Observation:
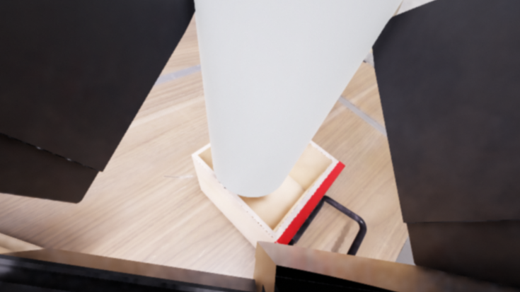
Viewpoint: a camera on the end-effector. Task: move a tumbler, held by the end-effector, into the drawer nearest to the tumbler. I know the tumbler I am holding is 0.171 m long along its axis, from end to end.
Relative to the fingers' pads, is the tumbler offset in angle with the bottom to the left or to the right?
Left
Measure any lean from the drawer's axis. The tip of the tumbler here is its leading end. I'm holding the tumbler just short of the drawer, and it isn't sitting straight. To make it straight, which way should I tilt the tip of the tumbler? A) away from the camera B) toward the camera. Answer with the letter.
A
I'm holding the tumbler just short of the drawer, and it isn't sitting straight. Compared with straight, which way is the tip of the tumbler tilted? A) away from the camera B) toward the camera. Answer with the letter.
B
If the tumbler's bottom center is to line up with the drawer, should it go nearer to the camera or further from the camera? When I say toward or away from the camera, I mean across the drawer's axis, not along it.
Further
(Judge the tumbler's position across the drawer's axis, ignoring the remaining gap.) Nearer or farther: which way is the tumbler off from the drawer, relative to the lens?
Nearer
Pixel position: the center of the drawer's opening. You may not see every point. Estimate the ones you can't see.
(269, 158)
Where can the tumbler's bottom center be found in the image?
(251, 163)
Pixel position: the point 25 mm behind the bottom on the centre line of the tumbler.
(254, 147)
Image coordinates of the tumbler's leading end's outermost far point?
(259, 138)
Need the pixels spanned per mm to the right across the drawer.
0.9
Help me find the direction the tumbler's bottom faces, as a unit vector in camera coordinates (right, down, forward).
[-0.20, 0.63, 0.75]
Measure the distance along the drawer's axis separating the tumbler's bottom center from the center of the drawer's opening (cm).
0.53
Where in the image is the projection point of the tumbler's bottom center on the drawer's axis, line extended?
(270, 155)
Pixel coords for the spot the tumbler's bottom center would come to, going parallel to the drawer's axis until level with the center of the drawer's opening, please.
(250, 166)
